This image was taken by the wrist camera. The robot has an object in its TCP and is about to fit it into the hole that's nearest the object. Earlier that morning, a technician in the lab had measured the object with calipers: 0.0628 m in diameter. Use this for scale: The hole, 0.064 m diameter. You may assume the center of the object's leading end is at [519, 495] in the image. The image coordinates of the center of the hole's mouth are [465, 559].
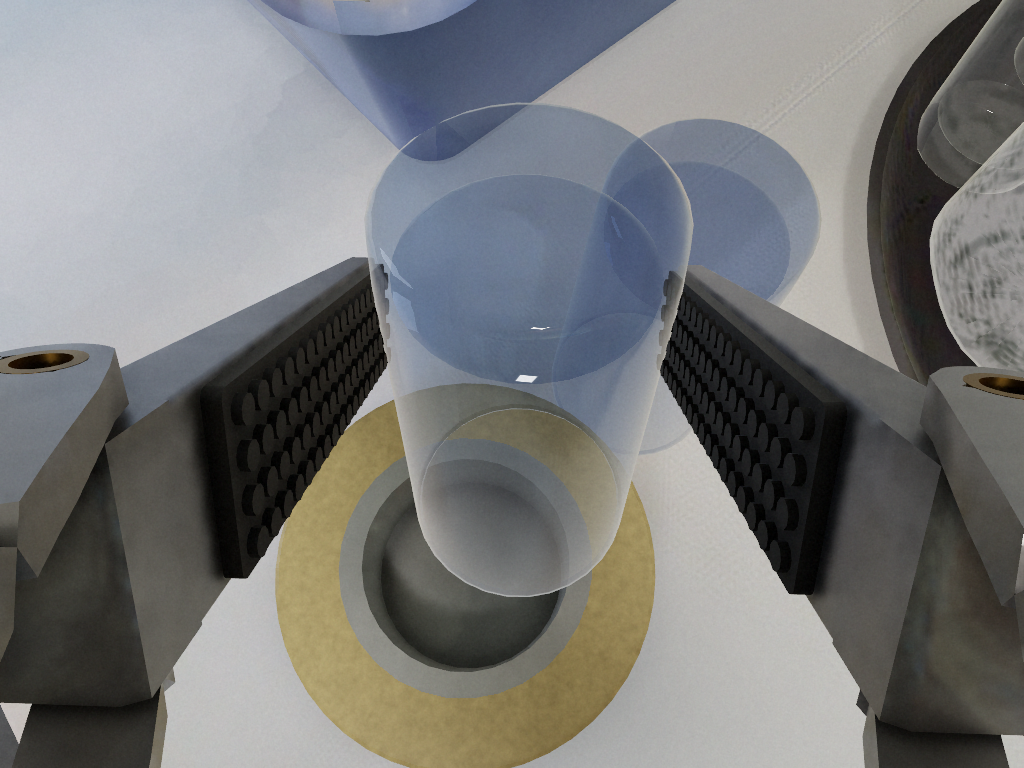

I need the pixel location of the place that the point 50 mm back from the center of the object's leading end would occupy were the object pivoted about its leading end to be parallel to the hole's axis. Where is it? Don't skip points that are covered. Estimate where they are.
[522, 453]

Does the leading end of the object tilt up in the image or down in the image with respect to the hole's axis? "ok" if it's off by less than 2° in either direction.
Down

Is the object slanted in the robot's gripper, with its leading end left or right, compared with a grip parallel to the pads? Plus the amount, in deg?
Left, 0.2°

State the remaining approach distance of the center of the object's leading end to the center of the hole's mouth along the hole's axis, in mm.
Hard to tell when looking along the axis: probably 0 to 19 mm. A side view would settle it.

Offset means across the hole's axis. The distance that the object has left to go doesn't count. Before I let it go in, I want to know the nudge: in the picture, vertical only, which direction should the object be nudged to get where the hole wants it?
Down

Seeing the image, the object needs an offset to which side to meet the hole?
The left

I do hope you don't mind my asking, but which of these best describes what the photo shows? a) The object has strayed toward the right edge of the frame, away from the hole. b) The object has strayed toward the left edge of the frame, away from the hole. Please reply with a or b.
a

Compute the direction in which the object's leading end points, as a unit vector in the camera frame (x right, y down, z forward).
[0.00, 0.52, 0.85]

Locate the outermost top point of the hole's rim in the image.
[468, 458]

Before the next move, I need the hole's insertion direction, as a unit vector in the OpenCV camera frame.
[-0.01, 0.35, 0.94]

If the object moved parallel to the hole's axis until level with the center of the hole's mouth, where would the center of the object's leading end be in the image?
[518, 500]
